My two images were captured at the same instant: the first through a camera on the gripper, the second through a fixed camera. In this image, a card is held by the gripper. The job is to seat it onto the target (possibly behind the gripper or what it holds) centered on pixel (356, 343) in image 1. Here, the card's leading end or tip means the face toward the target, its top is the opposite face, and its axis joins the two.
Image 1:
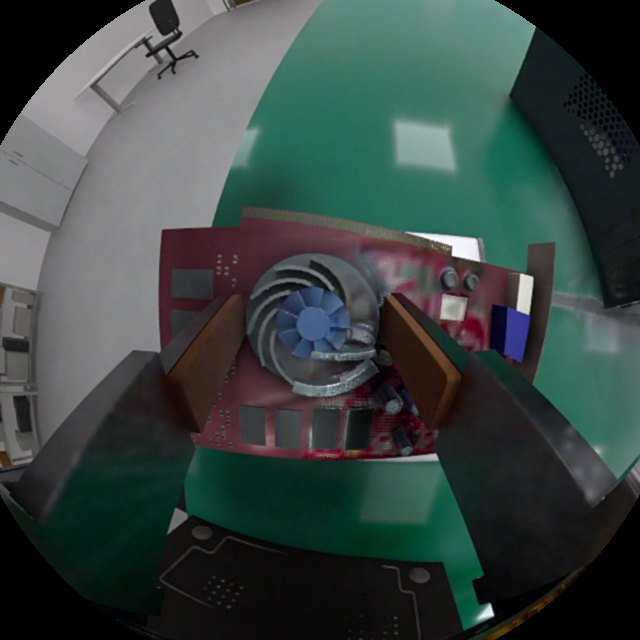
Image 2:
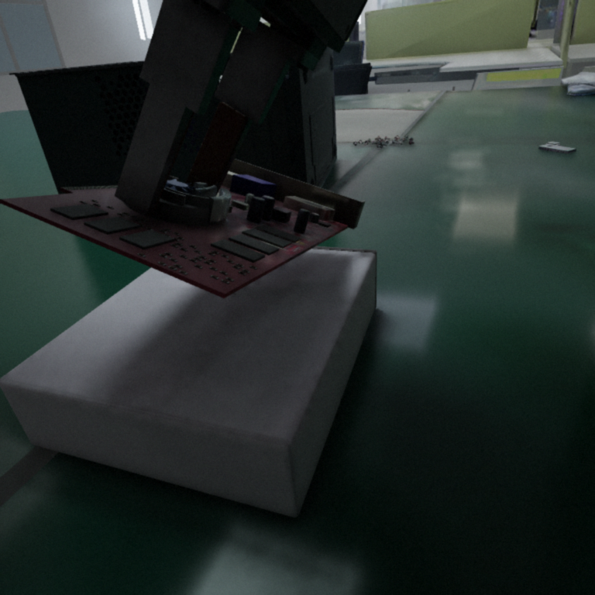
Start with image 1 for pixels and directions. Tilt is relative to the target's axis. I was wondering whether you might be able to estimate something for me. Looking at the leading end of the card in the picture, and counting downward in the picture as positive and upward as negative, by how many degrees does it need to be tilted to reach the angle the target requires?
+17°
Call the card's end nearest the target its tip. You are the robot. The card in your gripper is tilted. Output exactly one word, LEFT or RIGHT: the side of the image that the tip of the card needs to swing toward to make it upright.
RIGHT
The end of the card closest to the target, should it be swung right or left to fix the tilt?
It should be swung right.
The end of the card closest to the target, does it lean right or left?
It leans left.
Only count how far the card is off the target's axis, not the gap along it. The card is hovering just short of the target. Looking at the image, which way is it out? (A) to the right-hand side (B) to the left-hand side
A
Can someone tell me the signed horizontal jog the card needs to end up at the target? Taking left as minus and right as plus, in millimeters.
-5.7 mm
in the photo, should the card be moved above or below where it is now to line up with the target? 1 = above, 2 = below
1
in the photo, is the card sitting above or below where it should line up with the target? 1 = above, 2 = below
2
